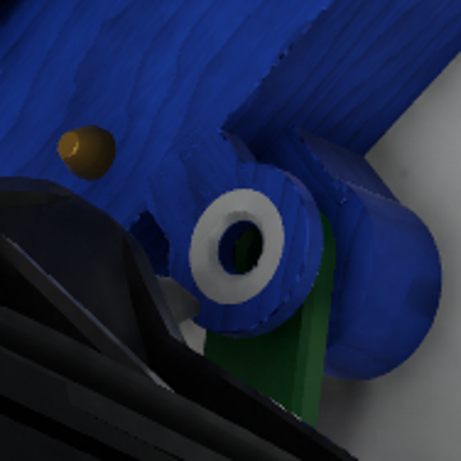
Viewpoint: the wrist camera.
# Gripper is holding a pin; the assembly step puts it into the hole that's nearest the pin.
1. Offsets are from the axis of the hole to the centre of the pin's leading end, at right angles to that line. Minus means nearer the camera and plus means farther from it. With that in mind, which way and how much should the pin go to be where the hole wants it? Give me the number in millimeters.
-1.5 mm

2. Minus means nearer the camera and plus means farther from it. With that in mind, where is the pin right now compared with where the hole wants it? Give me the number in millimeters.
+1.5 mm

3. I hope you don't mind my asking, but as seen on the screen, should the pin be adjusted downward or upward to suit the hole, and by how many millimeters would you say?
Upward, 9.5 mm

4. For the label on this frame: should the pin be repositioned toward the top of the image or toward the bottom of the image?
Top
